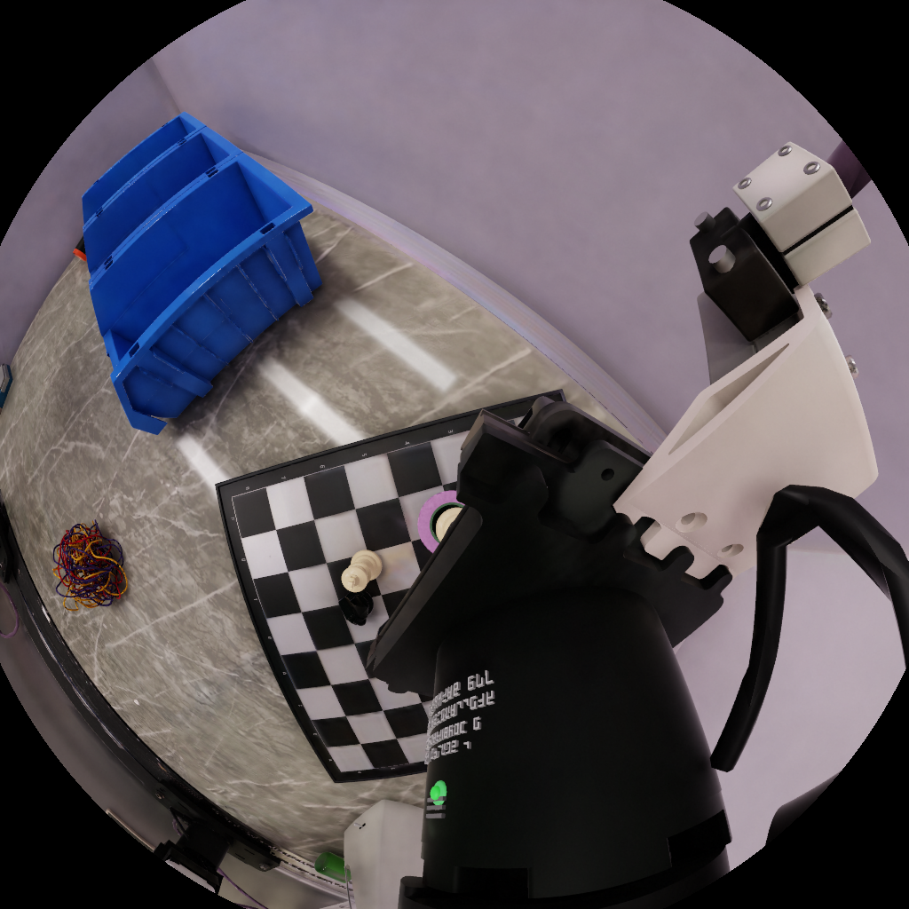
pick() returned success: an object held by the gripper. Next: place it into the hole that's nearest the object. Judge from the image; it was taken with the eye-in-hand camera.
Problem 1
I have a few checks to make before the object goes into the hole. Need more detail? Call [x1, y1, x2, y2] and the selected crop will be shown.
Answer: [410, 480, 510, 580]
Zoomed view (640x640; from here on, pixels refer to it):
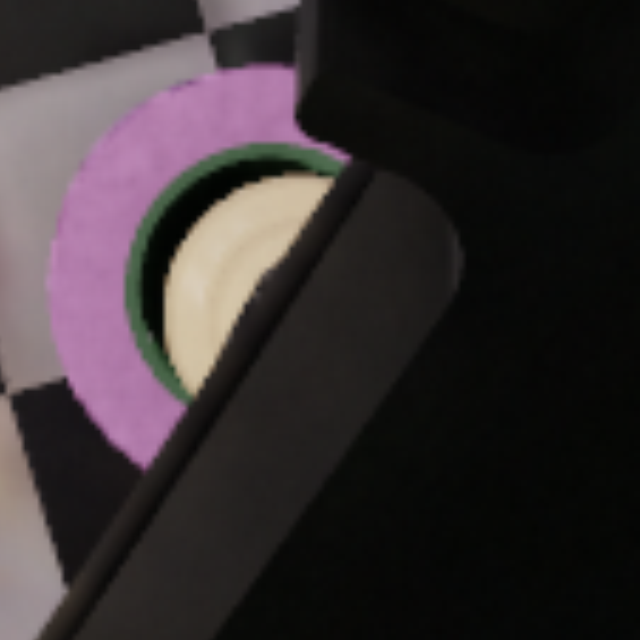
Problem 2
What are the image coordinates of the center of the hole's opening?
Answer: (270, 288)
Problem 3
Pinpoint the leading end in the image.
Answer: (292, 307)
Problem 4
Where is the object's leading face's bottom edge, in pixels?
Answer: (290, 437)
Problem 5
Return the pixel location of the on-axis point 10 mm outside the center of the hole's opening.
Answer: (278, 295)
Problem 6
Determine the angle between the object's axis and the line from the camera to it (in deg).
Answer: 15
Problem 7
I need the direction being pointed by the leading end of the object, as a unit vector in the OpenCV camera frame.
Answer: [-0.21, 0.06, 0.98]
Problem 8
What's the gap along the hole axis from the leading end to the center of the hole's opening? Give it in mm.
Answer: Unclear from nearly end-on: probably 15 to 39 mm. A look from the side would settle it.
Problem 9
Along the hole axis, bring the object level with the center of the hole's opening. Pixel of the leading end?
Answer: (273, 290)
